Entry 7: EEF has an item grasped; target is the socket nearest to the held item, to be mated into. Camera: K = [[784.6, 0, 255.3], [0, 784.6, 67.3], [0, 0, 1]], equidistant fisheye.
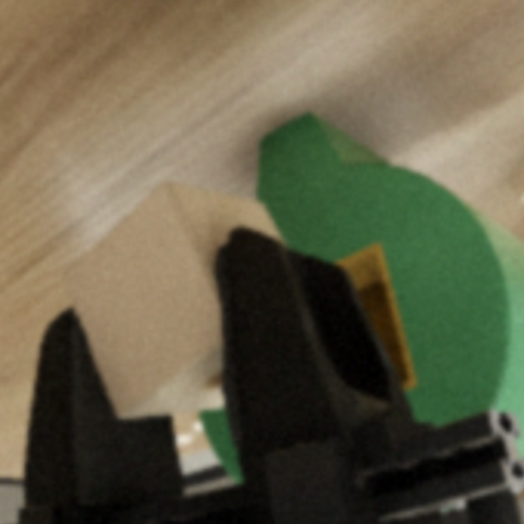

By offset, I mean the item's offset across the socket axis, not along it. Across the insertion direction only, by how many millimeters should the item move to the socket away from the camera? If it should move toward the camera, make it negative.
-2.2 mm

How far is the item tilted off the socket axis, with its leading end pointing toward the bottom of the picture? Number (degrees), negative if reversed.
-8.2

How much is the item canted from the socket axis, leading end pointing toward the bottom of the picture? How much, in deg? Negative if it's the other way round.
-8.2

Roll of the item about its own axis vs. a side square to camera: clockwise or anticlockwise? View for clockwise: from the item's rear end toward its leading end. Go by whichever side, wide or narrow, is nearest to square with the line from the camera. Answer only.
Anticlockwise

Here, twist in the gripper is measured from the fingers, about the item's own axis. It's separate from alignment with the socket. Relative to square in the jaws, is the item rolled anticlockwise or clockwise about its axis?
Anticlockwise

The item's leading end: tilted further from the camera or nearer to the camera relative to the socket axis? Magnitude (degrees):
5.2° further

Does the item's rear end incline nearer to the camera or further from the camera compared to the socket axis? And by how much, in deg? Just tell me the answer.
5.2° nearer

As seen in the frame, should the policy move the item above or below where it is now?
Below

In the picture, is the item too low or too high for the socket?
It's too high in the picture.

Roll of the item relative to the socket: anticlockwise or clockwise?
Anticlockwise

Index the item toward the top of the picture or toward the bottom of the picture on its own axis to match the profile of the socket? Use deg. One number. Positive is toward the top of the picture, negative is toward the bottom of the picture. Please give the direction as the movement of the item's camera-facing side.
-13.3

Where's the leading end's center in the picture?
(242,307)

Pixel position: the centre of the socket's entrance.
(330,339)

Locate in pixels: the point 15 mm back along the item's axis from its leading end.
(193,305)

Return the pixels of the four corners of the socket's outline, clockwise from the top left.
(262,300), (376,250), (409,381), (285,423)

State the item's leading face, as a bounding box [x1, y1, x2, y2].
[162, 201, 336, 409]

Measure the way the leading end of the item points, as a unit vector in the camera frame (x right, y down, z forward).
[0.57, 0.26, 0.78]

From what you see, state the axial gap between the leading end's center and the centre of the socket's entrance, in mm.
29.9

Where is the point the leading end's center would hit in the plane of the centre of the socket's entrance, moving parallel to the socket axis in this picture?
(324,329)

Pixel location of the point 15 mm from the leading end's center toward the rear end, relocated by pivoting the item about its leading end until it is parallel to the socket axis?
(190,292)
